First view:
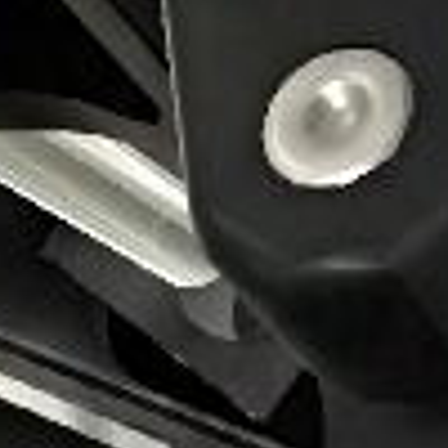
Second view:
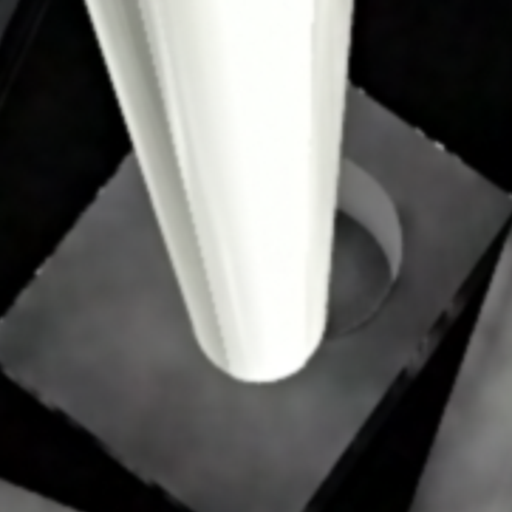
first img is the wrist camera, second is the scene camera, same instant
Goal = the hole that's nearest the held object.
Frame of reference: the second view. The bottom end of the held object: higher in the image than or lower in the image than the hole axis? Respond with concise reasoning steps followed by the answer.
Leading end at [259, 313], hole at [310, 243]
Gap along the axis ≈ 0.1 mm
Pushed straight in, it lands at [259, 313]
Its miss has a component of 69.9 px down in the image
Scale that way ≈ 13.19 px/mm
Offset = 69.9 / 13.19 = 5.3 mm
=> Lower
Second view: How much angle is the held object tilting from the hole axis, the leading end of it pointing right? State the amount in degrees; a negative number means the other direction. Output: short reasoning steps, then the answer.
Leading end at [259, 313]
50 mm back along its center line: [241, 156]
If it were straight, that would be at [226, 162]
The difference has a component of 14.6 px right
At about 19.65 px/mm, that's 14.6 / 19.65 = 0.7 mm
Its tail end leans asin(0.7 / 50) = 1° that way, so its leading end points left
=> -1
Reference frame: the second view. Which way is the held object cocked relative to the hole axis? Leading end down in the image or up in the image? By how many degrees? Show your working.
Leading end at [259, 313]
50 mm back along its center line: [241, 156]
If it were straight, that would be at [226, 162]
The difference has a component of 5.8 px up in the image
At about 19.25 px/mm, that's 5.8 / 19.25 = 0.3 mm
Its tail end leans asin(0.3 / 50) = 0° that way
=> 0 degrees
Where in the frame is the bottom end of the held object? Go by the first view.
[192, 242]
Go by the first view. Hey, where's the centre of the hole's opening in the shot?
[237, 276]
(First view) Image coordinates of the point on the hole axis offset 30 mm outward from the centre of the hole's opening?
[147, 215]
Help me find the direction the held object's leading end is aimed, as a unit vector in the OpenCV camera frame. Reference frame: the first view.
[0.41, 0.35, 0.84]
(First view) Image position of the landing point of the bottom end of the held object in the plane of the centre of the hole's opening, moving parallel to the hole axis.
[192, 243]
